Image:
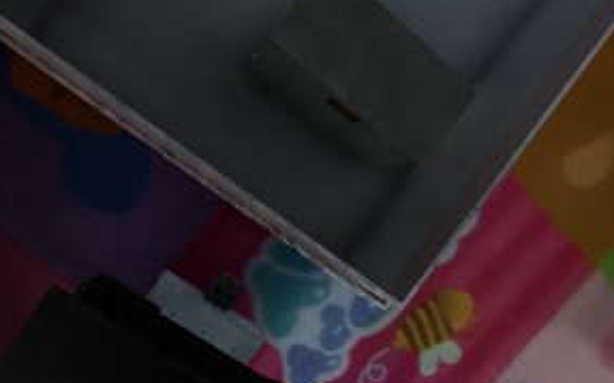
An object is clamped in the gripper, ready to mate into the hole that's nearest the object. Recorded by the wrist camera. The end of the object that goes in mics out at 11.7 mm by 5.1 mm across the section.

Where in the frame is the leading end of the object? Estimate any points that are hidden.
x=232, y=278
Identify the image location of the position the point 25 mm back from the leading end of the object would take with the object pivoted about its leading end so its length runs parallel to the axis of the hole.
x=196, y=326
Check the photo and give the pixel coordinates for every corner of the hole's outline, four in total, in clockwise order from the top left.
x=324, y=100, x=332, y=97, x=362, y=121, x=353, y=124
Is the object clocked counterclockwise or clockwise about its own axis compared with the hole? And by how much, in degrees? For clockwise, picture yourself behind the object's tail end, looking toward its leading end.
Hard to tell from this view: somewhere between 13° clockwise and 22° counterclockwise. A closer look or another angle would help.
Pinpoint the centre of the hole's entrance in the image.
x=343, y=111
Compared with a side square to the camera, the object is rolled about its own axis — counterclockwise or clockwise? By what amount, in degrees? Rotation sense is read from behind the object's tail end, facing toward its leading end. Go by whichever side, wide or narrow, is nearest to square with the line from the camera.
Hard to tell from this view: probably between 35° clockwise and 0°. I'd look again from closer, or from another side.
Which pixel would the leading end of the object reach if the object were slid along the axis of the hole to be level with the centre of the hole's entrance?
x=349, y=117
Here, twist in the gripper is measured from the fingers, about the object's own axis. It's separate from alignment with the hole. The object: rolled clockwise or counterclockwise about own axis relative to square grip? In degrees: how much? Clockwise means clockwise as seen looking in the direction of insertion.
Can't tell exactly from this view: probably between 22° clockwise and 13° counterclockwise. A closer look or another angle would help.
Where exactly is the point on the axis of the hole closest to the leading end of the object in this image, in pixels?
x=224, y=273
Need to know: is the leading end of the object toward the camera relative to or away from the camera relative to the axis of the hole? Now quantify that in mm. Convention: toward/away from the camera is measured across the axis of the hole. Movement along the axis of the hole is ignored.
Hard to tell from this view: probably between 3.0 mm toward and 8.0 mm away. A closer look or another angle would help.
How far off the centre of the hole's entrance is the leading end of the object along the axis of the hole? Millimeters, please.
79.1 mm
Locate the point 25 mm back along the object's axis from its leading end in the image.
x=198, y=327
